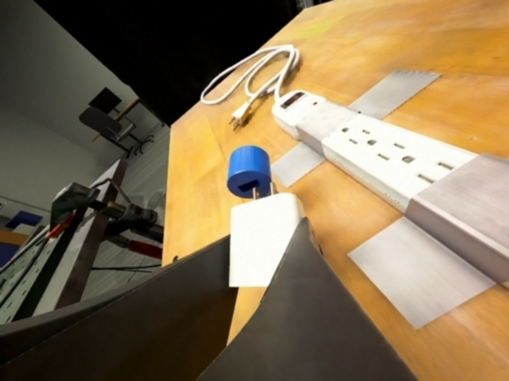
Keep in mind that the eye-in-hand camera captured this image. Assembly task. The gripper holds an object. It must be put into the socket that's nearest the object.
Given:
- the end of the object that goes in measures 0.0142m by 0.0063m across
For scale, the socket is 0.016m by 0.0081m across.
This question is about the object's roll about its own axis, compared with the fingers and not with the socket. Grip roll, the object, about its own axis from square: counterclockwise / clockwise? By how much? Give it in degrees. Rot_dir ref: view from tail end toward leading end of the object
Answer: Counterclockwise, 1°
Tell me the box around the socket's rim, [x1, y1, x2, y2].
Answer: [236, 179, 262, 192]
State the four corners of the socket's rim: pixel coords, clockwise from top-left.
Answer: x=236, y=186, x=256, y=179, x=262, y=185, x=243, y=192
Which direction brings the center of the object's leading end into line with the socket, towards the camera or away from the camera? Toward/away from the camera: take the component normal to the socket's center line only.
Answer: Away
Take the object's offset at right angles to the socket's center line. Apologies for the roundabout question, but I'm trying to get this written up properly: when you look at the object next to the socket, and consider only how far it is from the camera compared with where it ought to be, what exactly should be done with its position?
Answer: Move it farther from the camera
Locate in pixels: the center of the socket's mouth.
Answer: x=249, y=186
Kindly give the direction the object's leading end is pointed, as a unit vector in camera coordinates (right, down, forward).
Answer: [-0.04, -0.88, 0.48]
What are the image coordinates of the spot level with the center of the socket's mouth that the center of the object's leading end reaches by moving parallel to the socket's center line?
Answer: x=264, y=181
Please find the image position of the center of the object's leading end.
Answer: x=264, y=185
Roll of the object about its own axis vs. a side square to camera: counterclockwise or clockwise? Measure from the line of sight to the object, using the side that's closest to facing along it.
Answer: Counterclockwise
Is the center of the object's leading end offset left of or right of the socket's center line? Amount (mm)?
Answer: Right, 10.2 mm
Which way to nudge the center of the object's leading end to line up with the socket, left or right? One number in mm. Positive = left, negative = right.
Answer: +10.2
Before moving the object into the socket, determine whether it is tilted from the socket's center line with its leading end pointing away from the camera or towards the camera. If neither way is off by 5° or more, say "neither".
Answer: Towards
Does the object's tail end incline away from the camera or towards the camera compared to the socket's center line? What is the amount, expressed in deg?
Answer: Away, 8°
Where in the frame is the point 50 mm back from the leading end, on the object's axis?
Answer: x=271, y=267
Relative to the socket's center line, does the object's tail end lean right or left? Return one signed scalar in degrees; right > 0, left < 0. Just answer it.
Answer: +1
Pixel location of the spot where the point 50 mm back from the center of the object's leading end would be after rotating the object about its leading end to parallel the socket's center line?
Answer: x=269, y=266
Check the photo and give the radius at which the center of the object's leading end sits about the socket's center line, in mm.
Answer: 11.2 mm
